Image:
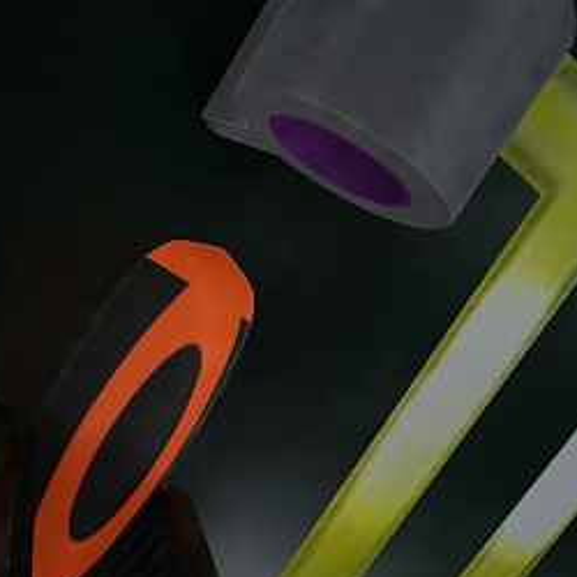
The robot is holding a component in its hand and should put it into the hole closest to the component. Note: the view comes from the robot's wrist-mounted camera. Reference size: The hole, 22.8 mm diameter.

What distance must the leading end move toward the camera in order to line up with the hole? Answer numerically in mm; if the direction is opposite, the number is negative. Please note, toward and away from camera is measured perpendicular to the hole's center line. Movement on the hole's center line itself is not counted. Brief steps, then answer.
Leading end at (223, 248), hole at (338, 163)
Gap along the axis ≈ 20.8 mm
Pushed straight in, it lands at (302, 118)
Its miss has a component of 18.9 px toward the camera
Scale that way ≈ 1.91 px/mm
Offset = 18.9 / 1.91 = 9.9 mm
So: -9.9
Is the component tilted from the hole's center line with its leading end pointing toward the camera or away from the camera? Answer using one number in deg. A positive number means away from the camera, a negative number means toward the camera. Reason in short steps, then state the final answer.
If it were straight, the component would be seen about 86° from end-on
It's seen about 85° from end-on
Its back end leans 86 - 85 = 1° toward the camera, so its leading end points away from the camera
So: 1
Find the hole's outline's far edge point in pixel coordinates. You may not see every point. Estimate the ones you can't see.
(327, 177)
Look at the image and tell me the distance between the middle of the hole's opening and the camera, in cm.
11.7 cm
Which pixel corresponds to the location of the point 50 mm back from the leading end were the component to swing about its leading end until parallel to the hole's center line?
(55, 524)
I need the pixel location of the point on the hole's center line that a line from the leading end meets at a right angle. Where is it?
(265, 280)
